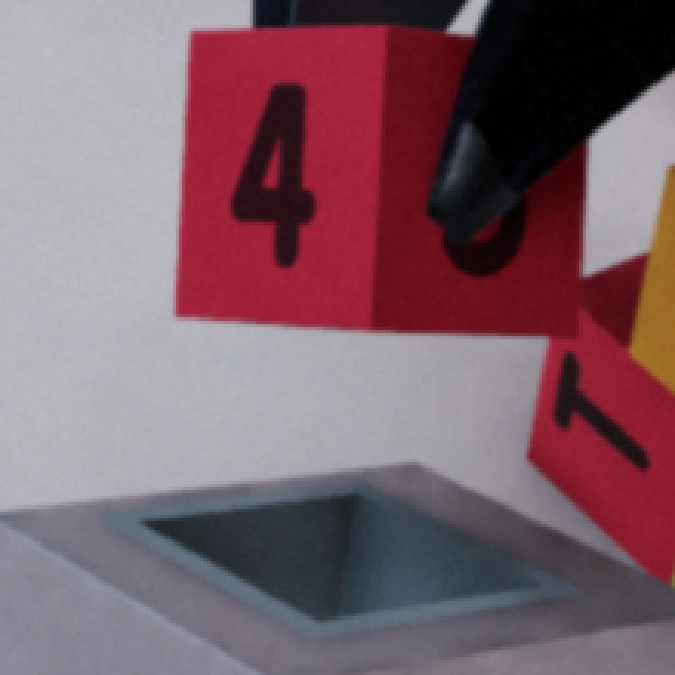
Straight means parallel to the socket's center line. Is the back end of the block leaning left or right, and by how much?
Left, 5°
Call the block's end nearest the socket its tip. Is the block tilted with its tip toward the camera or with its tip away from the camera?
It's tilted 13° with its tip toward the camera.
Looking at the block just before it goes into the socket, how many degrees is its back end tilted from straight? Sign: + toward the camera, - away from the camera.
-13°
